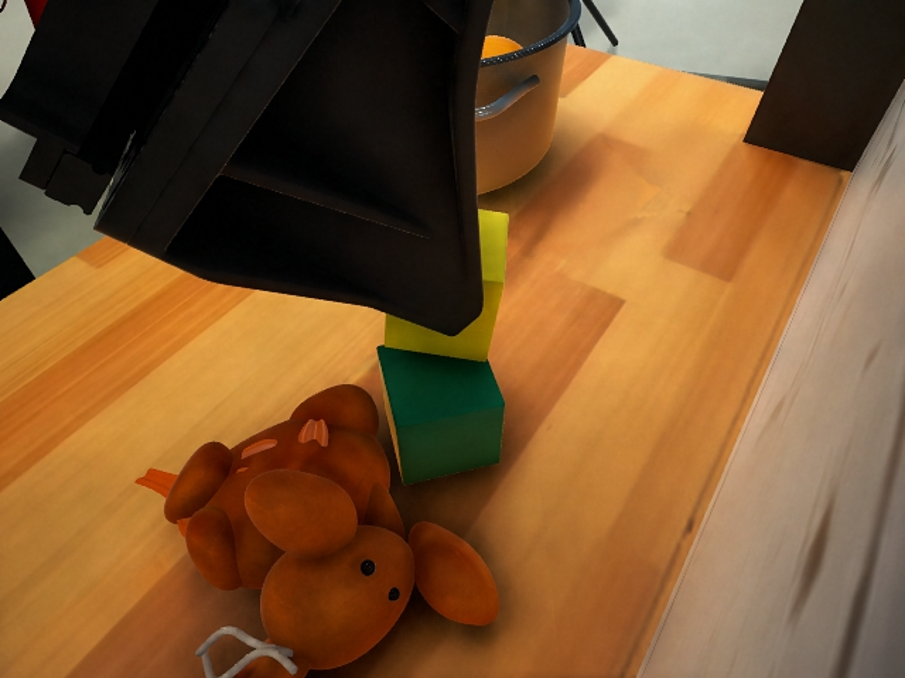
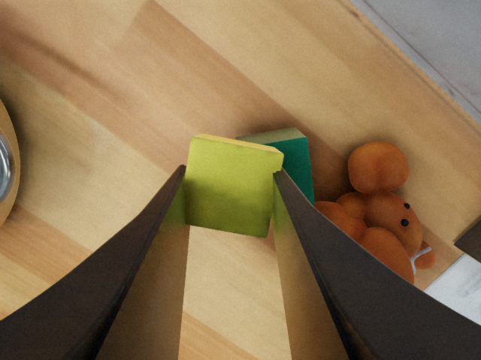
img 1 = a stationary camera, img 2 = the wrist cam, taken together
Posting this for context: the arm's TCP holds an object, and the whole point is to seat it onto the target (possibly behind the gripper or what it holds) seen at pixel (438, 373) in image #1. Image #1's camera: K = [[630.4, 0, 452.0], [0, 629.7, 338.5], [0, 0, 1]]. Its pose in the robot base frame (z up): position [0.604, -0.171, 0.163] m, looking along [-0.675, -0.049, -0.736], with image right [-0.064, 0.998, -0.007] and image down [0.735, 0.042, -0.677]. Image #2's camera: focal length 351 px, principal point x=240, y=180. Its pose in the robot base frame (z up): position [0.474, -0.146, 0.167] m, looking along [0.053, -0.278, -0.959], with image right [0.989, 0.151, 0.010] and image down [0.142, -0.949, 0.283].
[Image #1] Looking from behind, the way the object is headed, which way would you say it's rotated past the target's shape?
Clockwise.
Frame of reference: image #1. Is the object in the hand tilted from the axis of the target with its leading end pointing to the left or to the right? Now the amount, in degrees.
7° left
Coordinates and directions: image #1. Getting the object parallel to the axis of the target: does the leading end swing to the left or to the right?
right
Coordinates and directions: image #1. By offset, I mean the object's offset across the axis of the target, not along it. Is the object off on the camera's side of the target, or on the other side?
the other side
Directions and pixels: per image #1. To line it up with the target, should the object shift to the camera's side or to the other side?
the camera's side
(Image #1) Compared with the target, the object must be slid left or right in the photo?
Left
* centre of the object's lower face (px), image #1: x=440, y=318
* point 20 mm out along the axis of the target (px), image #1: x=436, y=322
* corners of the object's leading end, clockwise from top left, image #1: x=400, y=277, x=492, y=291, x=486, y=363, x=383, y=347
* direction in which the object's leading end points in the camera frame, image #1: [-0.11, 0.68, 0.72]
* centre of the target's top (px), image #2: x=275, y=178
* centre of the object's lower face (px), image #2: x=231, y=175
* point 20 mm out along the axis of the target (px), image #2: x=281, y=193
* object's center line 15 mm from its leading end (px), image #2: x=230, y=181
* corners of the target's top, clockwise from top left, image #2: x=233, y=148, x=307, y=136, x=315, y=205, x=245, y=217
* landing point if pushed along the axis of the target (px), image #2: x=231, y=173
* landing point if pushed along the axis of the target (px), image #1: x=441, y=325
